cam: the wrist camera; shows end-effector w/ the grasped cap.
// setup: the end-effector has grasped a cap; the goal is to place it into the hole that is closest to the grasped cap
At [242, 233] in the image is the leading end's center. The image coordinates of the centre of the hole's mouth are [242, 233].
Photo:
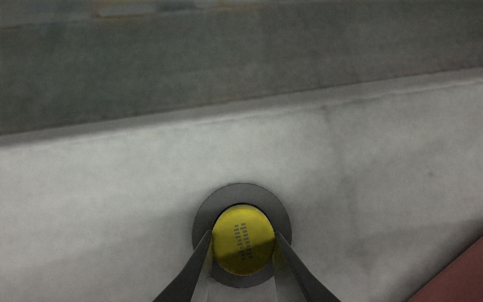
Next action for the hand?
Swing the cap's back end 5° right, pivoting on its leading end. Then push it straight in.
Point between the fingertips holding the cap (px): [240, 235]
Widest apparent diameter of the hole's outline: 64 px
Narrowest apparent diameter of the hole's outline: 61 px
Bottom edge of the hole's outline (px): [242, 266]
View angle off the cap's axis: 11°

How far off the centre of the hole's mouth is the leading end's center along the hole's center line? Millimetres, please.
Unclear when looking along the axis: roughly 0 to 4 mm. A look from the side would settle it.
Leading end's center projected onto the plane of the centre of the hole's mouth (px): [242, 232]
